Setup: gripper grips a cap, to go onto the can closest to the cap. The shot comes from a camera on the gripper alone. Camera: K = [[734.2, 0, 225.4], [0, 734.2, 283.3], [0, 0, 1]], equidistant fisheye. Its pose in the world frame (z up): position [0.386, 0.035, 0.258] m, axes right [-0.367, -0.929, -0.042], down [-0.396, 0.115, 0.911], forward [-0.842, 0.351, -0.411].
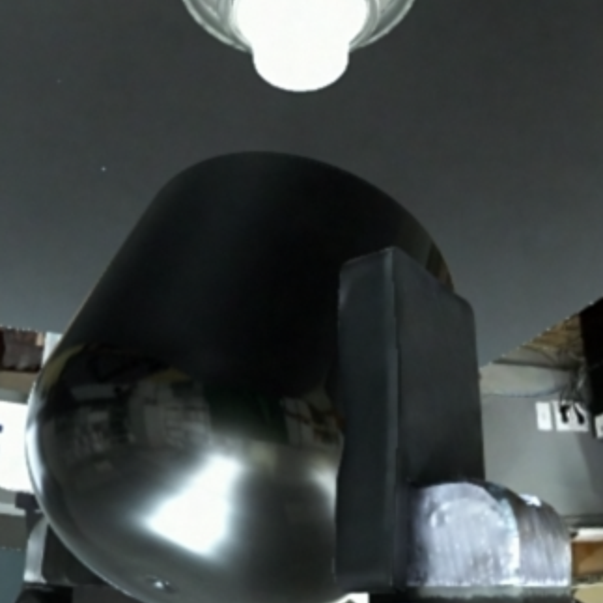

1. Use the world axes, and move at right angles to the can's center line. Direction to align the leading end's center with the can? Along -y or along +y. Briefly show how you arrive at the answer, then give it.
Move right ≈ 1.9 mm, along [-0.28, -0.96, 0.00]
Move farther from the camera ≈ -3.1 mm, along [-0.96, 0.28, 0.00]
y: 1.9 × -0.96 + -3.1 × 0.28 = -2.7 mm
Final answer: -y

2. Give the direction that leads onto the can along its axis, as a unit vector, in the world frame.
[0.00, 0.00, -1.00]

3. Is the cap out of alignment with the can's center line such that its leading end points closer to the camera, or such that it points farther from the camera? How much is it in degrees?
22 degrees farther

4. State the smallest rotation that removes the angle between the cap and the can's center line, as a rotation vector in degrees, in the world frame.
[10, -25, 0]

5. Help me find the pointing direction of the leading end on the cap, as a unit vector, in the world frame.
[-0.43, -0.17, -0.89]

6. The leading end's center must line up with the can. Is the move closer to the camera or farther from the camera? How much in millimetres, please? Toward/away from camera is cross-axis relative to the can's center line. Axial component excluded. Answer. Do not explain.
3.1 mm closer

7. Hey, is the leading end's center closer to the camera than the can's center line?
no
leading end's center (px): (291, 291)
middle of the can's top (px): (300, 63)
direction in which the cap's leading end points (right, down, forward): [0.35, -0.66, 0.66]
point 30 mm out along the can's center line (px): (302, 200)
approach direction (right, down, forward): [0.04, -0.91, 0.41]
